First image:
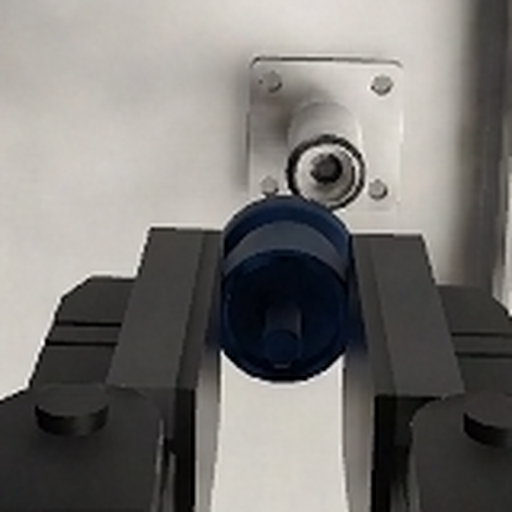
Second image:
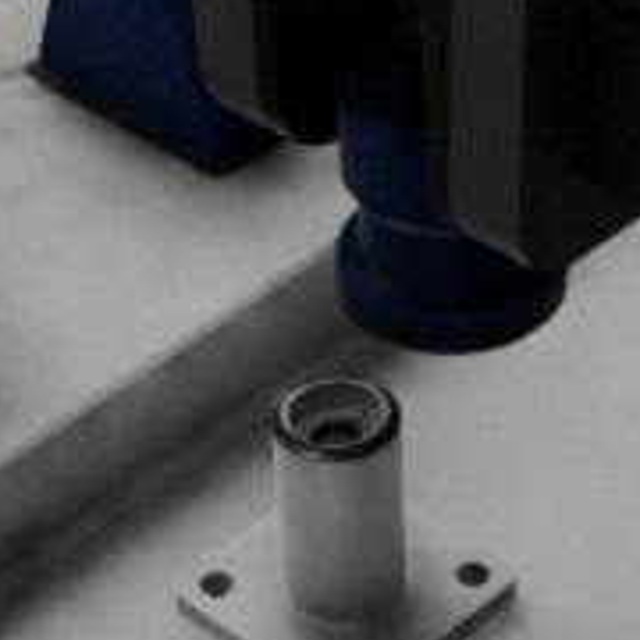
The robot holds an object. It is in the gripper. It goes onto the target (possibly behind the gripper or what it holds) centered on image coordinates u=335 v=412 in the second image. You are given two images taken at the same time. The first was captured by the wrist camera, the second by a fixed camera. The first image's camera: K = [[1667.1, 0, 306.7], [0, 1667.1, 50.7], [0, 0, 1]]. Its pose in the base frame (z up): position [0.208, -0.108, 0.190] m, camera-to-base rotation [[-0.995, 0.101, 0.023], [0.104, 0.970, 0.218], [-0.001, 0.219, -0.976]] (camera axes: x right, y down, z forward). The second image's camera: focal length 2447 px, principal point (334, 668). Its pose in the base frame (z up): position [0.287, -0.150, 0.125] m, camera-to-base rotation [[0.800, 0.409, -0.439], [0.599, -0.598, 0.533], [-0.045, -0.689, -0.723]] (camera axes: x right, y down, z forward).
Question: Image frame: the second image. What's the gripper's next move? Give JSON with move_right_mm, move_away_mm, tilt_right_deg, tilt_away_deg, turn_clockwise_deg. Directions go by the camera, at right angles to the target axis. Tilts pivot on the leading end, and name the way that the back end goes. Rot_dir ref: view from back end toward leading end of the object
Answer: {"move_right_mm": -7.6, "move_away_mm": -2.1, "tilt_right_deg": -1, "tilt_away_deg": 0, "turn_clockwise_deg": 0}
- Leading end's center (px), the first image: (285, 261)
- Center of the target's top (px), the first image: (325, 174)
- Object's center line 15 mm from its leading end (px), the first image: (283, 319)
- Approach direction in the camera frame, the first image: [0.00, -0.22, 0.98]
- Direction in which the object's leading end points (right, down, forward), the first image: [0.00, -0.23, 0.97]
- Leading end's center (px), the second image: (451, 286)
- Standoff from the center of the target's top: 8.1 mm
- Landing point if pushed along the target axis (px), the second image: (452, 387)
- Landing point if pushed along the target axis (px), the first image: (286, 235)
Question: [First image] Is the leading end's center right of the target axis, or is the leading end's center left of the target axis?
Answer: Left
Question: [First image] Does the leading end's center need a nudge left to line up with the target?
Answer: No
